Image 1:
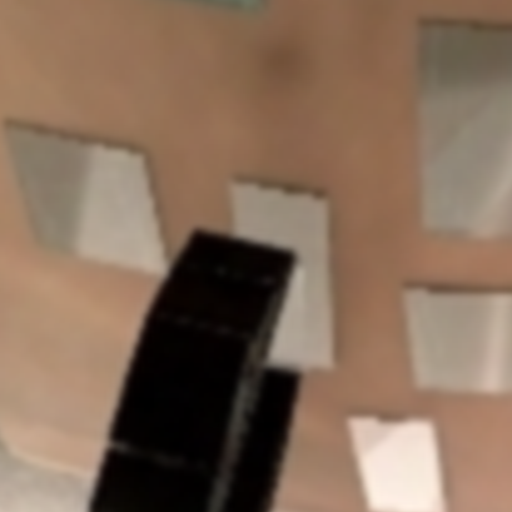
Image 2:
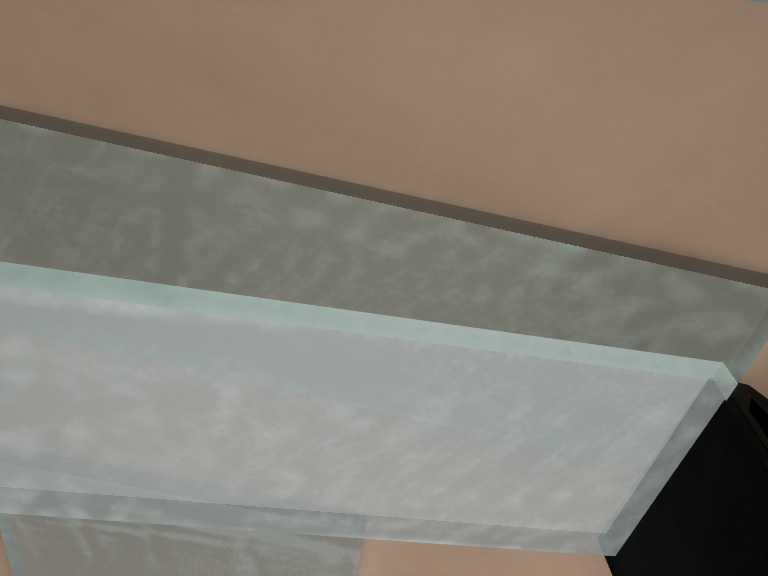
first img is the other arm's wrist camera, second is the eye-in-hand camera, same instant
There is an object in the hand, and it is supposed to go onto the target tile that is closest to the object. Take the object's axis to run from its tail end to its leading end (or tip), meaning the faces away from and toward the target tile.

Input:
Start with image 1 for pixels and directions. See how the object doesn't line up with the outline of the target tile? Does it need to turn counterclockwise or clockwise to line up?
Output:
counterclockwise
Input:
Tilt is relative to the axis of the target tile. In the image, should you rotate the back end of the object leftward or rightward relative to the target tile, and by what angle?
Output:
Leftward, 5°
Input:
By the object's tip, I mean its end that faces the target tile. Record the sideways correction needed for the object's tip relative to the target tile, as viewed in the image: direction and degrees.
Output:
Right, 5°
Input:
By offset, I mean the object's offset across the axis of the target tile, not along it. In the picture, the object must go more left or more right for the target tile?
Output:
More right
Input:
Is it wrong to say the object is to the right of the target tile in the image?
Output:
Yes
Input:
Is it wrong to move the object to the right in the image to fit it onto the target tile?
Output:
No
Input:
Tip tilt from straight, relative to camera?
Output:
12° toward the camera.
